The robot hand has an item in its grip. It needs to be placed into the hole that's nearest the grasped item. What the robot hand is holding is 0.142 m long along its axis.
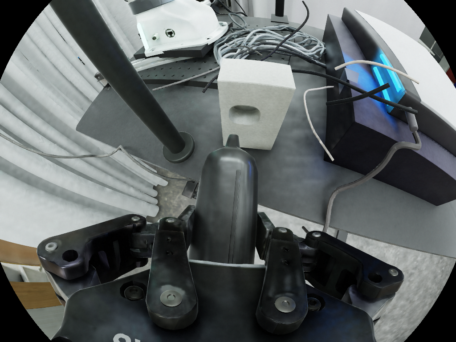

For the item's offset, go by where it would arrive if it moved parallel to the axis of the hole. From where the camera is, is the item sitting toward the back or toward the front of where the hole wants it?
front

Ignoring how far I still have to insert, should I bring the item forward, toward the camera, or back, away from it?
I should bring it back.

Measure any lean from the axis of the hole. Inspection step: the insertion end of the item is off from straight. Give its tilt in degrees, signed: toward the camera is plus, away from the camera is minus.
-2.8°

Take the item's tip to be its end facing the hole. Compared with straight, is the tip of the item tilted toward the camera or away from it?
The tip is tilted 2.8° away from the camera.

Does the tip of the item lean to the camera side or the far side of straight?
It leans to the far side, by 2.8°.

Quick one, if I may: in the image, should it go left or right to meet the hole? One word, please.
right

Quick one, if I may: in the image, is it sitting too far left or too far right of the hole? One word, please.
left
